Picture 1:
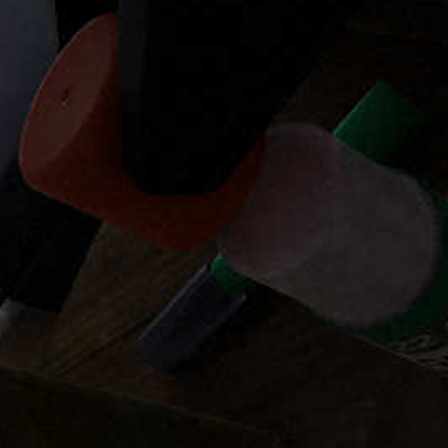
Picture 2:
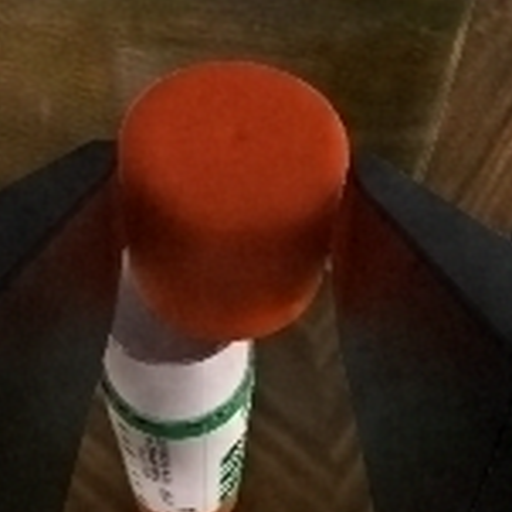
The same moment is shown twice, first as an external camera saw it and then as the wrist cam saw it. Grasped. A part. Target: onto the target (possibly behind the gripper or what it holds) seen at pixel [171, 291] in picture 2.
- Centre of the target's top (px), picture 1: [272, 196]
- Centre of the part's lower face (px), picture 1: [199, 164]
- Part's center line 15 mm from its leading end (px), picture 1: [116, 121]
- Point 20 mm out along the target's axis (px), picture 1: [162, 136]
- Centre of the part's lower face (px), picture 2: [226, 254]
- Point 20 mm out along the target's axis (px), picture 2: [166, 205]
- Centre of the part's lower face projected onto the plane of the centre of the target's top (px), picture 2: [224, 285]
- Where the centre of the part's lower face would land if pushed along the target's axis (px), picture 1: [238, 185]
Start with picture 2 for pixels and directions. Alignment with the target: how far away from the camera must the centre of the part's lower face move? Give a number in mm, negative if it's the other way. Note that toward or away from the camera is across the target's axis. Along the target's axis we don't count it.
-0.9
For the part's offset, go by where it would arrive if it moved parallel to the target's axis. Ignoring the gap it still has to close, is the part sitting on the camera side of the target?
No
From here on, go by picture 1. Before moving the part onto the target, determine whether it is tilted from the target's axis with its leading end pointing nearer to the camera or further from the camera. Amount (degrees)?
0 degrees
